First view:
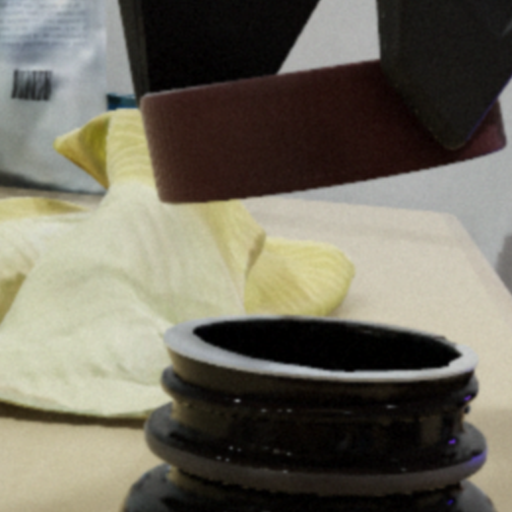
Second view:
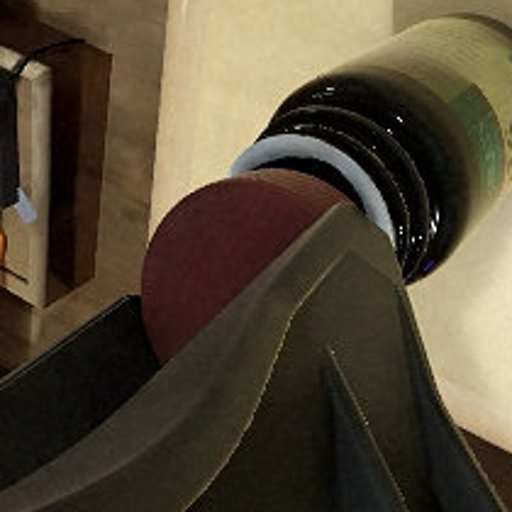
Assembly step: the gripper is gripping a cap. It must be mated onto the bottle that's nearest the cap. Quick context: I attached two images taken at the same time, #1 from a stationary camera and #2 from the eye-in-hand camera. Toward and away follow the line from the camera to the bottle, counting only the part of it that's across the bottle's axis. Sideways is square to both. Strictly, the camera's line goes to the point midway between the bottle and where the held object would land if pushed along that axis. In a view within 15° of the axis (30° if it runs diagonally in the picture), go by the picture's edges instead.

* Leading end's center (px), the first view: [335, 172]
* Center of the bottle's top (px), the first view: [324, 341]
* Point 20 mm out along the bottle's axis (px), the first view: [333, 165]
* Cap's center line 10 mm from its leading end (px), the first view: [318, 83]
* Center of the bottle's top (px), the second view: [302, 230]
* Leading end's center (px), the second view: [280, 292]
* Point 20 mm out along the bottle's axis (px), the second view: [242, 277]
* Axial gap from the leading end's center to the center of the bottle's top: 19 mm
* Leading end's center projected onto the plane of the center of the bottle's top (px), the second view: [334, 245]
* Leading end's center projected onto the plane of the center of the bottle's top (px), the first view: [327, 331]
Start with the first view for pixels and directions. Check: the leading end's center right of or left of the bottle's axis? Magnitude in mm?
0 mm
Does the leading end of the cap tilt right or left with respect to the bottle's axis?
Right
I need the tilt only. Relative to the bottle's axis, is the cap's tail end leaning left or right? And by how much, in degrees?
Left, 14°
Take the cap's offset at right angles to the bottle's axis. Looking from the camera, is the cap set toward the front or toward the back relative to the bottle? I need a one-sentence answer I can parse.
It is set toward the back.
